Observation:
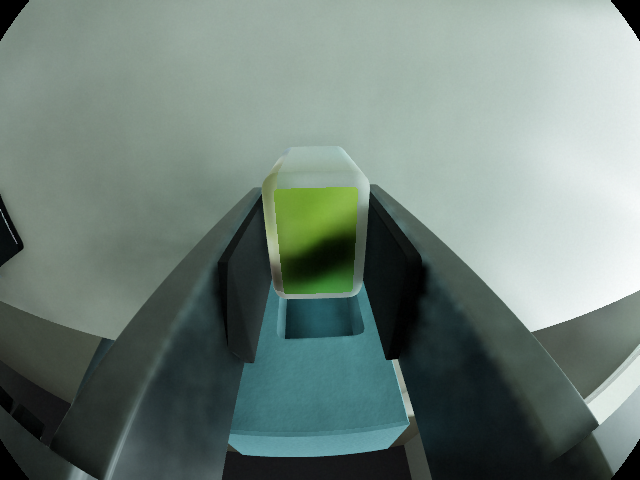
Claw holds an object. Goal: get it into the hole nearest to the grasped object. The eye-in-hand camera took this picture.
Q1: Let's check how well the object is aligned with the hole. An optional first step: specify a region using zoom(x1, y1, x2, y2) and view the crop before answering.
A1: zoom(140, 100, 440, 400)
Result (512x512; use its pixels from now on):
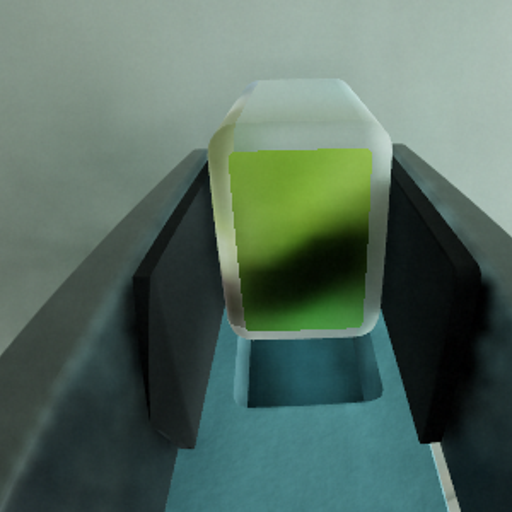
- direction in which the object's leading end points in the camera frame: [0.02, 0.88, 0.47]
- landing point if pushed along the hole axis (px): (302, 318)
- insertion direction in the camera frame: [0.01, 0.85, 0.52]
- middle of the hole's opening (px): (302, 314)

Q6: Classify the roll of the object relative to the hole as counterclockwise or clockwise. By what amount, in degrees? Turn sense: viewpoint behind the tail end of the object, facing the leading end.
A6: 1° clockwise
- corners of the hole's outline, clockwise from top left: (246, 254), (349, 250), (385, 400), (232, 408)

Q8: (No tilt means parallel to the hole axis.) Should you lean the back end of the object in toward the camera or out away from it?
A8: toward

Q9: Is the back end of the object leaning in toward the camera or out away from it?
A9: away
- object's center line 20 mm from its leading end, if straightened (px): (300, 196)
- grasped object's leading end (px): (301, 267)
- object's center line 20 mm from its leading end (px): (299, 194)

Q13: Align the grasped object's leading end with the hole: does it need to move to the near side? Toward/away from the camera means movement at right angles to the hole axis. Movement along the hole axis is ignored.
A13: no

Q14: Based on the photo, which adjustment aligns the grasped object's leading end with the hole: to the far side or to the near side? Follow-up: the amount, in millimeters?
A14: 2 mm to the far side
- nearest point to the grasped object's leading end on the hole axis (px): (301, 263)
